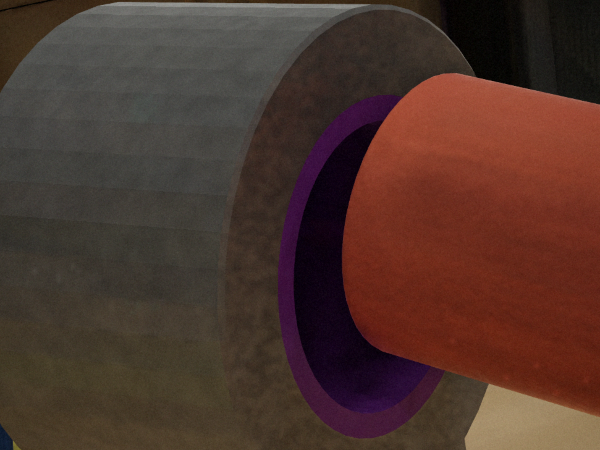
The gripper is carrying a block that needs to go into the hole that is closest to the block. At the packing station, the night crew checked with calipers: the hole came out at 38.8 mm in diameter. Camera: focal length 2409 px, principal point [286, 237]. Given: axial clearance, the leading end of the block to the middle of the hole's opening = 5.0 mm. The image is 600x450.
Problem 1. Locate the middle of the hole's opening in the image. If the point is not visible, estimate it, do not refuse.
[380, 266]

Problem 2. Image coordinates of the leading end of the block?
[423, 213]

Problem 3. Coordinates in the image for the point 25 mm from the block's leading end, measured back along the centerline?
[591, 257]

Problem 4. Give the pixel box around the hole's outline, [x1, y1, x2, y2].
[294, 119, 459, 413]

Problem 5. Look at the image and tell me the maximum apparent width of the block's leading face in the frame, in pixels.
288 px

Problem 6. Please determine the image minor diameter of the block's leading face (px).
147 px

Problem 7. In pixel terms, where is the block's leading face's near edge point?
[345, 206]

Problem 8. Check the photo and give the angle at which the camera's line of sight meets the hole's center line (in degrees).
56°

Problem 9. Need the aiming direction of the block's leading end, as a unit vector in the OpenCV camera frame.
[-0.80, -0.22, 0.55]

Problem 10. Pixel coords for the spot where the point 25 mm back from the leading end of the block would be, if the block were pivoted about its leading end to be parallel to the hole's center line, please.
[593, 225]

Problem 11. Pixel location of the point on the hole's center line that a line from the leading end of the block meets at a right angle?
[412, 269]

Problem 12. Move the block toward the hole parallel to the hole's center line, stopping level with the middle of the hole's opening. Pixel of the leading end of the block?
[391, 211]

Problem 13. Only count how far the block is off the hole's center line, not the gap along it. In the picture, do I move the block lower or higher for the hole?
Move it lower in the picture.

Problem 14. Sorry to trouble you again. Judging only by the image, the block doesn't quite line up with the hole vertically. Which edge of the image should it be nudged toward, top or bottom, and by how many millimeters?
Bottom, 7.3 mm

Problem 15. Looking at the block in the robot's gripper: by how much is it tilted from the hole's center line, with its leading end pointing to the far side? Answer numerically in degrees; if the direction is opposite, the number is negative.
-2

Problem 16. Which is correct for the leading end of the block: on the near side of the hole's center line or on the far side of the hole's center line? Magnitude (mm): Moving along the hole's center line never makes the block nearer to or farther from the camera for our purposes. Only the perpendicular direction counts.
far side, 1.5 mm

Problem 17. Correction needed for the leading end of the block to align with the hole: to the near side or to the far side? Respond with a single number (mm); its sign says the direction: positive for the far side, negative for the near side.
-1.5
